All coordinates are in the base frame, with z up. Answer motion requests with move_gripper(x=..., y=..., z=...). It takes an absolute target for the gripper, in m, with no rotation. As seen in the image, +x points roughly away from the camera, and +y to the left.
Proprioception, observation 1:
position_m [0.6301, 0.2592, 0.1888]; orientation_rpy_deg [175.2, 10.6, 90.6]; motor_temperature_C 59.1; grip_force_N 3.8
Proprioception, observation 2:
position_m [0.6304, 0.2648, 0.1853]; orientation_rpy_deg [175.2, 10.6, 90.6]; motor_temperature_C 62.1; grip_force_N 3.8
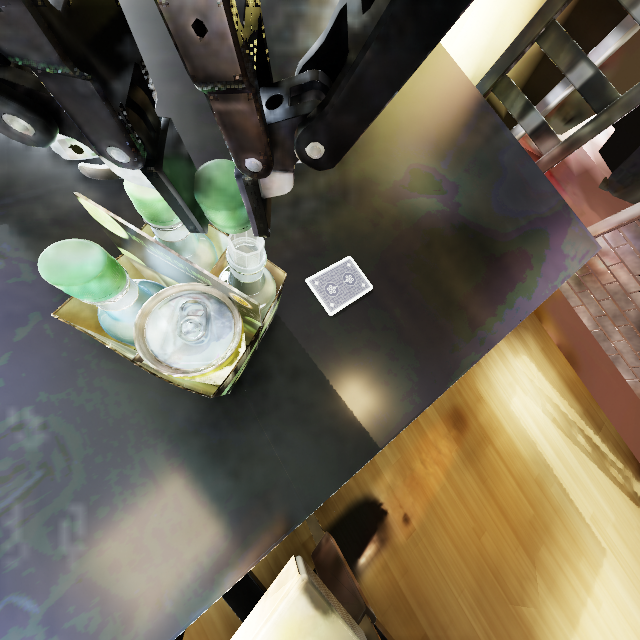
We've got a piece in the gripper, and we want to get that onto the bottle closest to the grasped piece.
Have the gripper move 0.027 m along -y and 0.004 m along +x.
move_gripper(x=0.6344, y=0.2378, z=0.1853)
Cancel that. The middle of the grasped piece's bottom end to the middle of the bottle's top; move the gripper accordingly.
move_gripper(x=0.6281, y=0.2588, z=0.1658)
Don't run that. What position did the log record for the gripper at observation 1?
[0.6301, 0.2592, 0.1888]
